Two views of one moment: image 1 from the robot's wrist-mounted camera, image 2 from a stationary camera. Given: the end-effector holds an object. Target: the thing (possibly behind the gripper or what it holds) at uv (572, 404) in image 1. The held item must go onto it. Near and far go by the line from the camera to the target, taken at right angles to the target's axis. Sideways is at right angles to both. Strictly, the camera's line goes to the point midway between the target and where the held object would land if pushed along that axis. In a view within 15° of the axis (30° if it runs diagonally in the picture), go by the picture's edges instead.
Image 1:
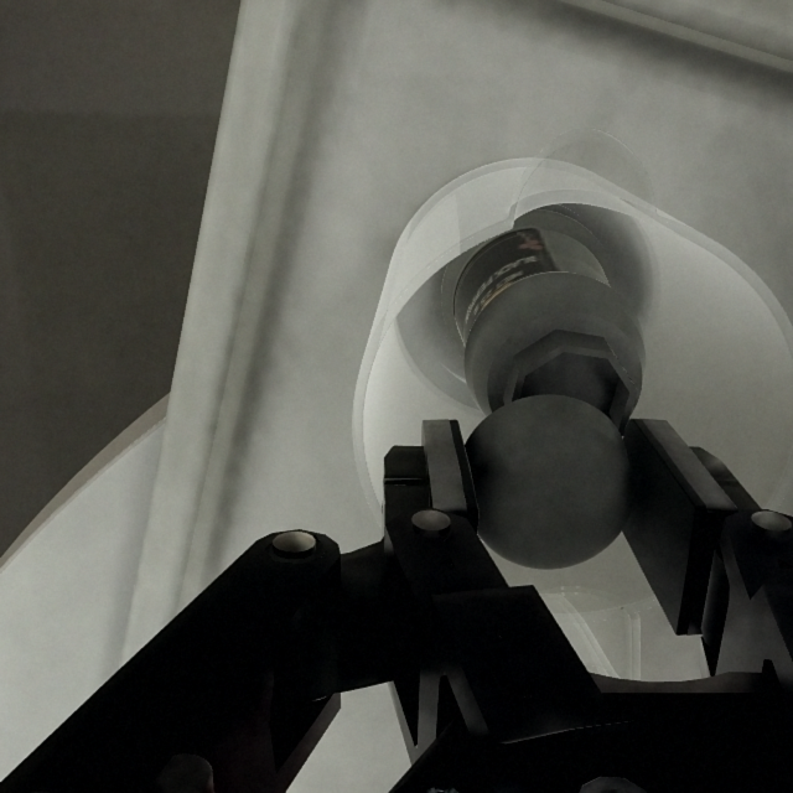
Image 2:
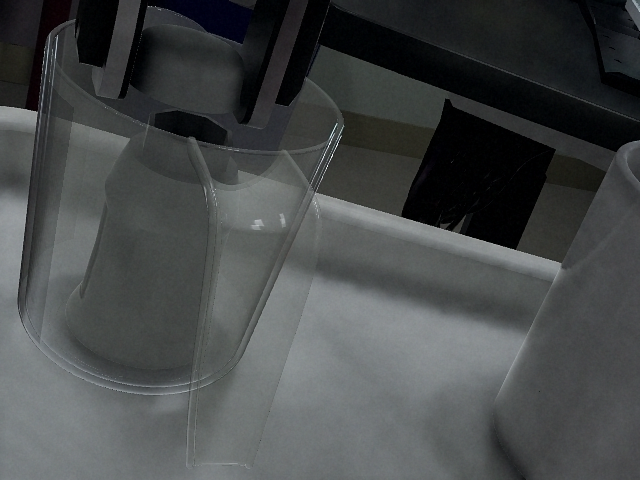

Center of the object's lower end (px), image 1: (542, 473)
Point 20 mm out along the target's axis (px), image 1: (592, 453)
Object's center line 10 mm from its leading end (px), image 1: (552, 500)
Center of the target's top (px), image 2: (191, 128)
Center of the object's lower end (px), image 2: (182, 86)
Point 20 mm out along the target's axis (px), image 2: (209, 61)
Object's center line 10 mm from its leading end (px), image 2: (192, 51)
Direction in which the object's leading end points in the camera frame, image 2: [-0.32, 0.85, 0.43]
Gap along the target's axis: 14 mm
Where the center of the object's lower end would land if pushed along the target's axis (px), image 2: (169, 136)
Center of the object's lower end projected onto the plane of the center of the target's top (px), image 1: (531, 437)
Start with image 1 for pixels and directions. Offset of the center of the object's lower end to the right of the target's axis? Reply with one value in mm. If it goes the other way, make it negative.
-9
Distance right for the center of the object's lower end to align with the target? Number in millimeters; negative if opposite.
9
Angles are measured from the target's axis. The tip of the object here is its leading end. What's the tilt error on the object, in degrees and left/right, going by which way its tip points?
2° left
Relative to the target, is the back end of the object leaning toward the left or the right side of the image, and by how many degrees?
Toward the right side, 2 degrees
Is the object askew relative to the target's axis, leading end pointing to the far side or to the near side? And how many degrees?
1° to the far side
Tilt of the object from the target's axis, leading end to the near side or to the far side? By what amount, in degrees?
1° to the far side
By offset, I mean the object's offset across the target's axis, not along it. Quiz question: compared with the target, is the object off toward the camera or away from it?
Away from it
